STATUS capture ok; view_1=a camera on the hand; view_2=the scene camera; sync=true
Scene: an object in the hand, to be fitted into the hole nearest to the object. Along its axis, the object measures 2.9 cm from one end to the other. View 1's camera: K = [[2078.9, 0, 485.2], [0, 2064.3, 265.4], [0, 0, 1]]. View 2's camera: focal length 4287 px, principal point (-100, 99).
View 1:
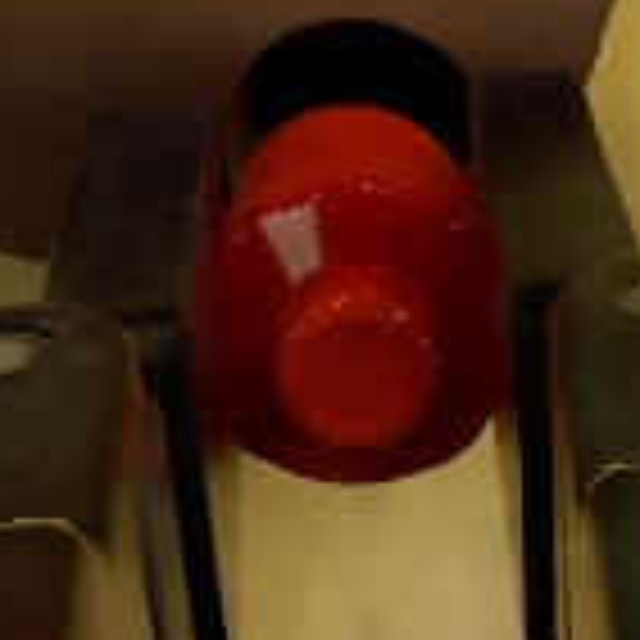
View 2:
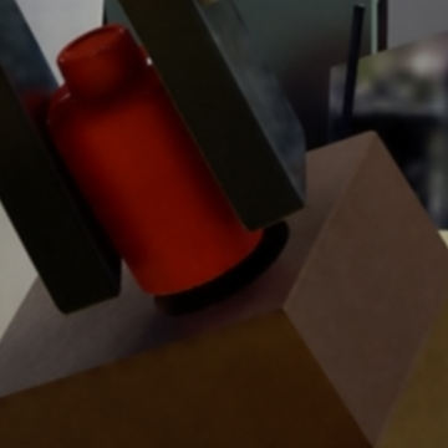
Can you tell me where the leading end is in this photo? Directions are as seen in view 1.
(350, 216)
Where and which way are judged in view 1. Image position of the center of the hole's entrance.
(357, 146)
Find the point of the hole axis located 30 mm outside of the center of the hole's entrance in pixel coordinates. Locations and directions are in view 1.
(319, 324)
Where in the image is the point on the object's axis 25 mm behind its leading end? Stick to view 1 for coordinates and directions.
(356, 350)
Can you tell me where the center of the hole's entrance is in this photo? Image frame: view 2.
(221, 265)
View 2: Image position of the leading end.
(201, 257)
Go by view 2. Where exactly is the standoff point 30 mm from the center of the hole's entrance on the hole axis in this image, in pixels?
(85, 55)
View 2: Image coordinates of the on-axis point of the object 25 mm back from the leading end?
(104, 68)
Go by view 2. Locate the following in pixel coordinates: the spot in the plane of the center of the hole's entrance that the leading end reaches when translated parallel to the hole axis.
(217, 282)
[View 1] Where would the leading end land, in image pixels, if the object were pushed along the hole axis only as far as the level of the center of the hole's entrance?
(354, 198)
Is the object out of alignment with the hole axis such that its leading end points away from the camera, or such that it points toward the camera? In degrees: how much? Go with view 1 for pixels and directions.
Away, 4°
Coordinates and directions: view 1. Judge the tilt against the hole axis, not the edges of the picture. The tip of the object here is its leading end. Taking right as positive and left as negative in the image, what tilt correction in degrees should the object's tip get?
4°
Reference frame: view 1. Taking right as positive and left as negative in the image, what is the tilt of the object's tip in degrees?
-4°
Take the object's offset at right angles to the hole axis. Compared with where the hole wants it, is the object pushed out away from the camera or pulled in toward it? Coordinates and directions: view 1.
Pushed out
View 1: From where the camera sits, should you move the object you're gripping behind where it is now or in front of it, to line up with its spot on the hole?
In front
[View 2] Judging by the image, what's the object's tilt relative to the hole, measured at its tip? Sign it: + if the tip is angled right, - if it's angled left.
-5°
